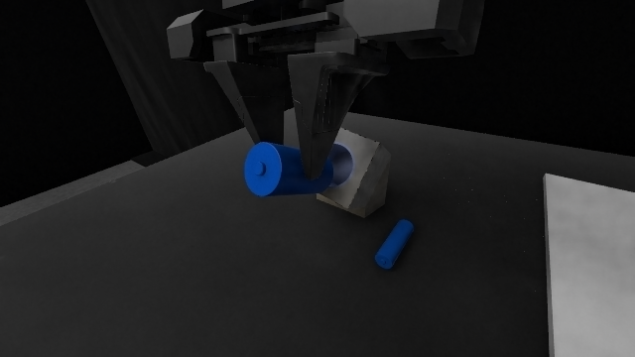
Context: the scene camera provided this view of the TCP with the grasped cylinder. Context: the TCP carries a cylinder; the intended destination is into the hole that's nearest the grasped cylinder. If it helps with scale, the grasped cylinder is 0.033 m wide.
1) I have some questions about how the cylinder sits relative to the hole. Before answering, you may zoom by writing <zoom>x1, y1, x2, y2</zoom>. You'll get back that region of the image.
<zoom>210, 100, 360, 250</zoom>
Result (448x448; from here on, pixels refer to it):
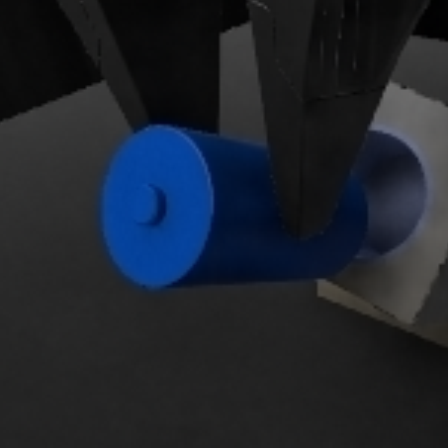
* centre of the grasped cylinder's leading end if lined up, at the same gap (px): [353, 190]
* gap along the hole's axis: 8 mm
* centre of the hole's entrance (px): [364, 194]
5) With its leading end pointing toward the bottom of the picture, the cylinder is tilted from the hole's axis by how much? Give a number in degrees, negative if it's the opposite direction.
-5
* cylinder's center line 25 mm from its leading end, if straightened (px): [271, 208]
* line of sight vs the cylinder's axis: 35°
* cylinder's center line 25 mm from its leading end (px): [257, 213]
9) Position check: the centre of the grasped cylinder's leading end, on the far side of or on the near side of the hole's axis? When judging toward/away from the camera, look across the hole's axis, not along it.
far side
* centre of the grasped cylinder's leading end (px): [316, 217]
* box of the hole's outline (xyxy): [307, 130, 426, 258]
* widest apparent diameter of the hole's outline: 128 px
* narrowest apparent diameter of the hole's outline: 117 px
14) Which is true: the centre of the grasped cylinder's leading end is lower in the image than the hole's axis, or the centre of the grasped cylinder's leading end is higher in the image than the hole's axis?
lower
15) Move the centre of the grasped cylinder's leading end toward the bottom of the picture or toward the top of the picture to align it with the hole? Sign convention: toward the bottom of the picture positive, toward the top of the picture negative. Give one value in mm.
-10
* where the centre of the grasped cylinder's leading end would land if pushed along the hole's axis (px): [329, 220]
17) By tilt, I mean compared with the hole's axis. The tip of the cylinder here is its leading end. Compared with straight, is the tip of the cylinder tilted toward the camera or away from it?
The tip is tilted 8° toward the camera.
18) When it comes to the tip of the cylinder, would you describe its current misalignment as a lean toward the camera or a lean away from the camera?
Toward
